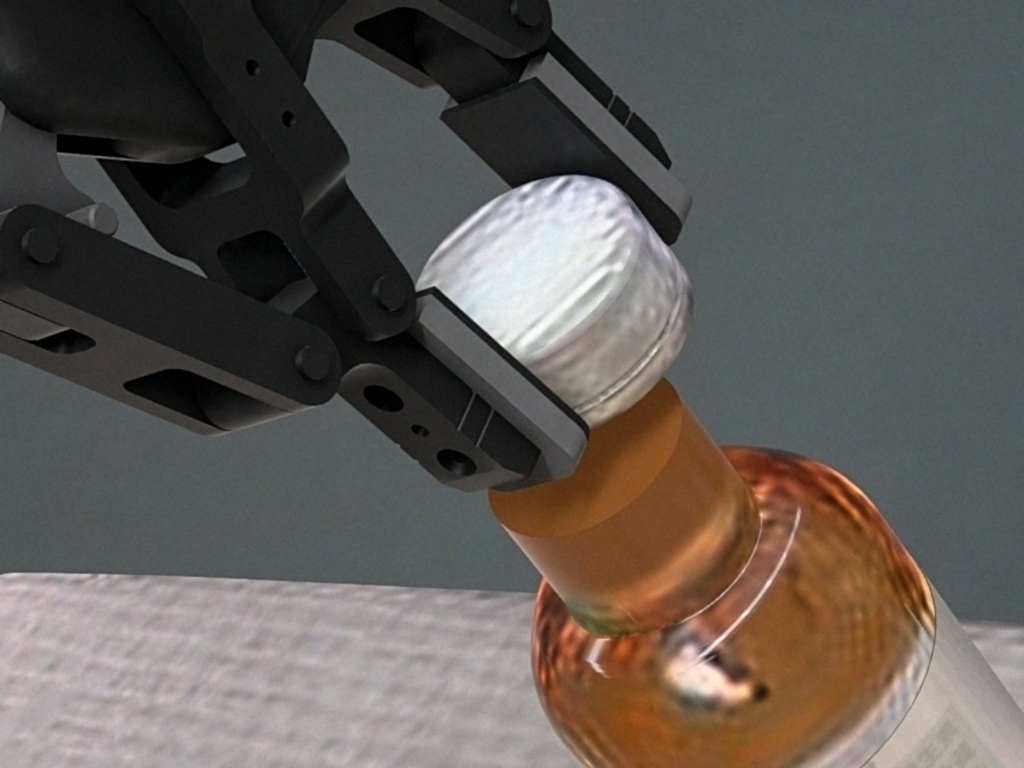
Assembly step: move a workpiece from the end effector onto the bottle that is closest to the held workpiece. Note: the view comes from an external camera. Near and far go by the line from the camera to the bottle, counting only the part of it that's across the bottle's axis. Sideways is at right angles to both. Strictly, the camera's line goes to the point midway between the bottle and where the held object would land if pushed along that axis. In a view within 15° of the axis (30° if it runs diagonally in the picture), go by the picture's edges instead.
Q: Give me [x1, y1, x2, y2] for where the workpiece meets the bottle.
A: [380, 120, 880, 620]
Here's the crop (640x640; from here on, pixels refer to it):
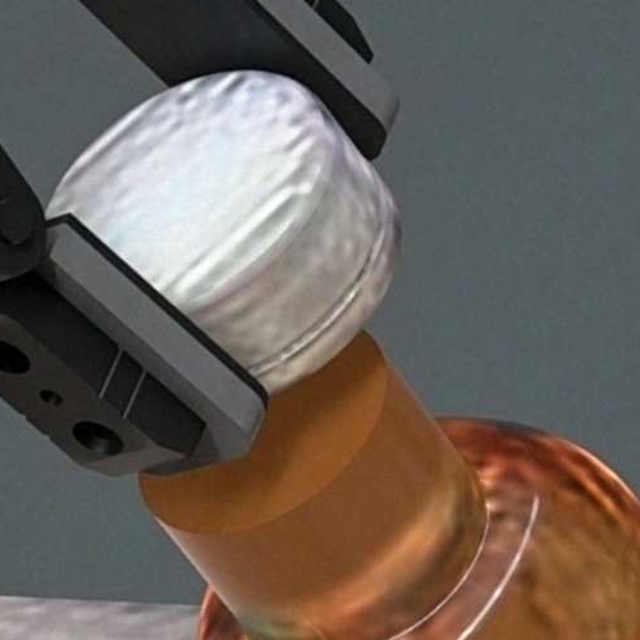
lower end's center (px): (251, 288)
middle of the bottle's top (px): (261, 423)
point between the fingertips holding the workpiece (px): (249, 264)
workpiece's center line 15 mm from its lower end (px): (194, 207)
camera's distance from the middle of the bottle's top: 63.3 cm
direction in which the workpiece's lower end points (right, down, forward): [0.46, 0.63, 0.62]
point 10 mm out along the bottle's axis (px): (222, 370)
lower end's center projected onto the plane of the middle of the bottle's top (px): (285, 334)
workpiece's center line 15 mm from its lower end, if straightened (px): (192, 206)

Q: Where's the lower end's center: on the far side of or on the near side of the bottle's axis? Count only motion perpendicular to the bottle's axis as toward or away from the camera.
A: far side

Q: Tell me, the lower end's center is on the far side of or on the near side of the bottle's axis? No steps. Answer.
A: far side

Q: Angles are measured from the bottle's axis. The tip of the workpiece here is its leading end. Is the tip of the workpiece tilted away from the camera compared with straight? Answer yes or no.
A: yes

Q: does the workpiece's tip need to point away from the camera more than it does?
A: no
